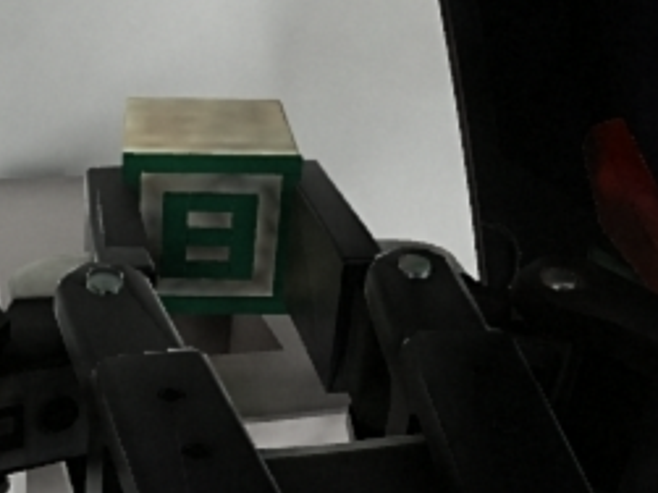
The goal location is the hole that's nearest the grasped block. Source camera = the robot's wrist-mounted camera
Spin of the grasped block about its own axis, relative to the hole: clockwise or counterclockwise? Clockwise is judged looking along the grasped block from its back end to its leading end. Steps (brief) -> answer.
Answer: Across its leading end, its midline runs from (121, 272) to (279, 274)
Matched to the hole, that would run from (122, 280) to (275, 266)
So it's rolled about 12° clockwise
Answer: clockwise
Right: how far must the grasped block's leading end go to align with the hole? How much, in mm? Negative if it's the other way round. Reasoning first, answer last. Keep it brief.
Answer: Leading end at (200, 273), hole at (180, 316)
Gap along the axis ≈ 8.5 mm
Pushed straight in, it lands at (196, 316)
Its miss has a component of 16.3 px right
Scale that way ≈ 5.58 px/mm
Offset = 16.3 / 5.58 = 2.9 mm
Answer: -2.9
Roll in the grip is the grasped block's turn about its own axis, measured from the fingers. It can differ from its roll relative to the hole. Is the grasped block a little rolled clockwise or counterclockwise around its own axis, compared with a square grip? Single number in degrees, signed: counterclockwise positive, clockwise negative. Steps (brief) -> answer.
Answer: Across its leading end, its midline runs from (121, 272) to (279, 274)
Square in the fingers, that would run from (121, 276) to (277, 270)
So it's rolled about 7° clockwise
Answer: -7
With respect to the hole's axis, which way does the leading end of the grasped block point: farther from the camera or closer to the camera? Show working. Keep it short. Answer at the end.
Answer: If it were straight, the grasped block would be seen about 65° from end-on
It's seen about 62° from end-on
Its back end leans 65 - 62 = 3° closer to the camera, so its leading end points farther from the camera
Answer: farther
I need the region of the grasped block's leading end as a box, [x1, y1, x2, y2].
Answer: [118, 236, 288, 315]
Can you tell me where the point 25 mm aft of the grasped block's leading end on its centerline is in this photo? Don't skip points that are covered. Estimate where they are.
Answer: (207, 141)
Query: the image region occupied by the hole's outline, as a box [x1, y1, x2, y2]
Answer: [86, 277, 284, 362]
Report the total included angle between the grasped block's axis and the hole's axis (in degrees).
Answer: 4 degrees
